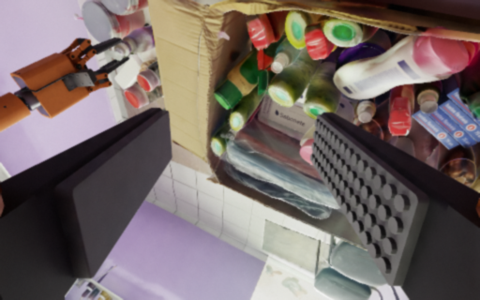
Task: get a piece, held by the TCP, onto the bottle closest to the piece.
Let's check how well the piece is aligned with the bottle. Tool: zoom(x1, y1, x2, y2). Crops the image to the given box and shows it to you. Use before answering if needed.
zoom(70, 0, 170, 100)
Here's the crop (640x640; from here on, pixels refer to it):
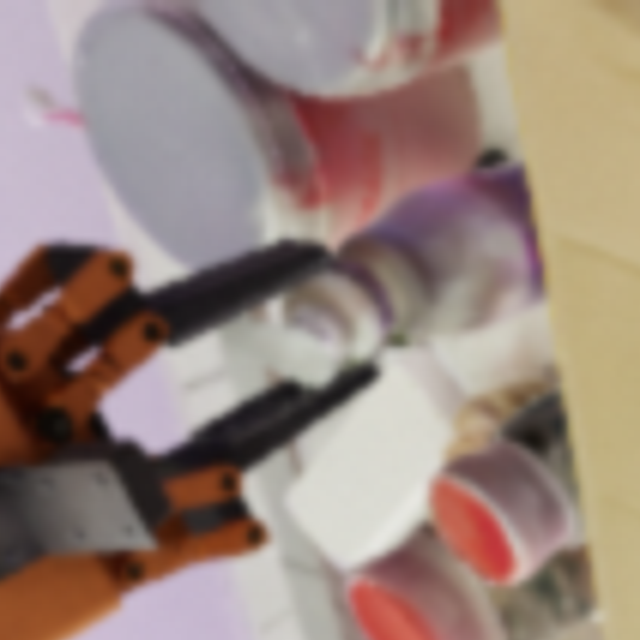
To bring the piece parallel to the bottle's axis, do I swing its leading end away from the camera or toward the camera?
toward
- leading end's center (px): (335, 313)
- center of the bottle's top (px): (352, 304)
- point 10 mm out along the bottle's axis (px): (330, 313)
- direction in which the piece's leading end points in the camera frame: [0.11, -0.72, 0.68]
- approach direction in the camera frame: [0.44, -0.57, 0.69]
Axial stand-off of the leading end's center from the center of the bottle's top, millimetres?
Can't tell exactly at this size: probably 0 to 49 mm. A closer look would help.
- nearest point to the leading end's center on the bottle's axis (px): (335, 311)
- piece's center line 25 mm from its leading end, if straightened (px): (277, 337)
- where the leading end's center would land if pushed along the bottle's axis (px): (353, 306)
